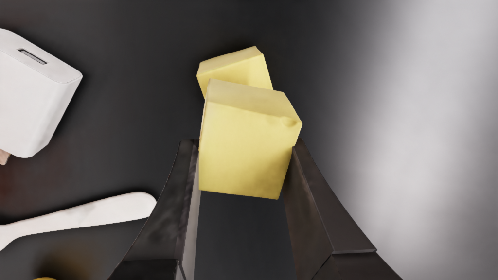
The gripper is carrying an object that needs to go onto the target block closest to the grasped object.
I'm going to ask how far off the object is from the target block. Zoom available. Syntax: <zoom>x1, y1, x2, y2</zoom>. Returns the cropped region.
<zoom>110, 20, 310, 220</zoom>
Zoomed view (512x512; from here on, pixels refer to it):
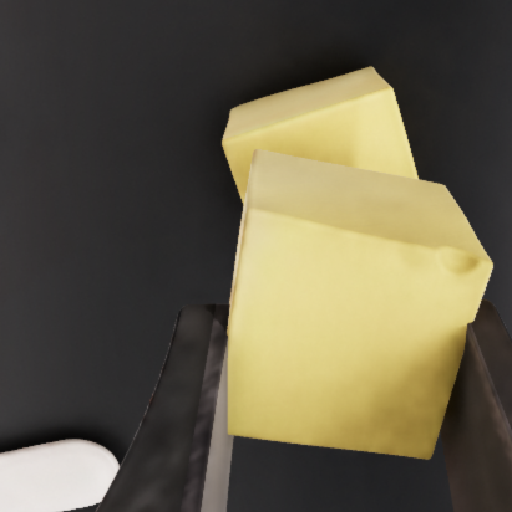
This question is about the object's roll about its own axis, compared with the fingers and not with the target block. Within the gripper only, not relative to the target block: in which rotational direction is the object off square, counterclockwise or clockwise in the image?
Clockwise
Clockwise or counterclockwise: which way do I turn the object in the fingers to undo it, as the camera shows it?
counterclockwise
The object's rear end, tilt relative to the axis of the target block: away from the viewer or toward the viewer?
away
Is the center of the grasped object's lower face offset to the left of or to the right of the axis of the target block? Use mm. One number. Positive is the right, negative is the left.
-1.5
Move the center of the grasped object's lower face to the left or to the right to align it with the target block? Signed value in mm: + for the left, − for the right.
-1.5
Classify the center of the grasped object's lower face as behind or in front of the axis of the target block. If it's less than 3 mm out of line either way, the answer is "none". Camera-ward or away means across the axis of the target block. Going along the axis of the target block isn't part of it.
behind
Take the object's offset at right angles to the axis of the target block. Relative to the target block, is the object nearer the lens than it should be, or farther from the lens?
Farther
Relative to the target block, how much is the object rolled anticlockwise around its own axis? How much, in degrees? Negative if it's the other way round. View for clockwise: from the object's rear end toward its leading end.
-27
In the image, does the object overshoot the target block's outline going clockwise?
Yes.
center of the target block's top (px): (332, 198)
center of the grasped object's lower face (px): (333, 258)
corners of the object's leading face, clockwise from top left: (253, 147), (448, 182), (402, 353), (225, 328)
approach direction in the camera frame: [-0.07, -0.39, 0.92]
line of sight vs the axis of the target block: 15 degrees
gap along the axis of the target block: 16.3 mm
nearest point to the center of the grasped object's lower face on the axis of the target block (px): (336, 222)
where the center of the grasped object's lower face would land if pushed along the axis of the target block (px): (329, 230)
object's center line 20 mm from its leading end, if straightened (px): (338, 300)
